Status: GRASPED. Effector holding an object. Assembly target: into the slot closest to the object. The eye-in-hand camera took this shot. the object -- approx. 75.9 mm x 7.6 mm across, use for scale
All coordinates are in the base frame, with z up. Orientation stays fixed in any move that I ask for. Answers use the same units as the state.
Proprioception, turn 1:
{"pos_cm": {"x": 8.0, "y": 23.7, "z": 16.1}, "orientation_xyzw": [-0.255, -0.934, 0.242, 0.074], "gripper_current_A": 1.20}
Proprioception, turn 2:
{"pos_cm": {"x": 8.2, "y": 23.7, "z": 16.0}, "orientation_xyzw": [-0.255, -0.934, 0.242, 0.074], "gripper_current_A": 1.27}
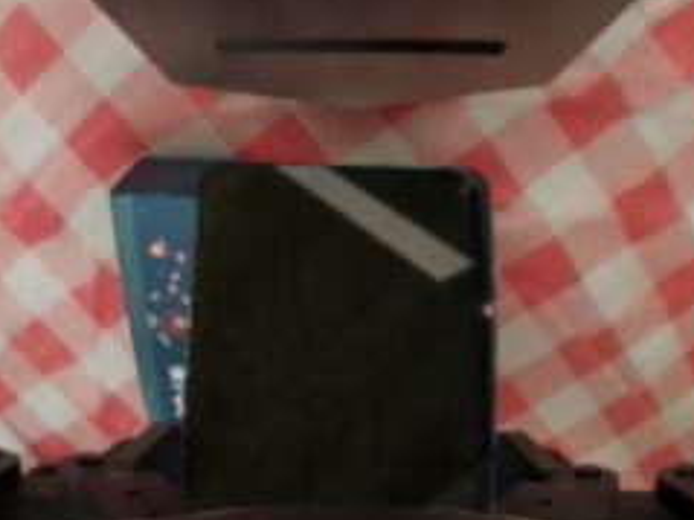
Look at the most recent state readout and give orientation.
[-0.255, -0.934, 0.242, 0.074]
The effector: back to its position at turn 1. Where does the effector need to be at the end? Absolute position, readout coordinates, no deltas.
{"x": 8.0, "y": 23.7, "z": 16.1}
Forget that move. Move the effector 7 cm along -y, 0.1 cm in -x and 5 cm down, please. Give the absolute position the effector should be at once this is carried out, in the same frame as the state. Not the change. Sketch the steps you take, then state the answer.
Now at {"x": 8.2, "y": 23.7, "z": 16.0}
Move by {"x": -0.1, "y": -7.0, "z": -5.0}
x: 8.2 - 0.1 = 8.1
y: 23.7 - 7.0 = 16.7
z: 16.0 - 5.0 = 11.0
Answer: {"x": 8.1, "y": 16.7, "z": 11.0}
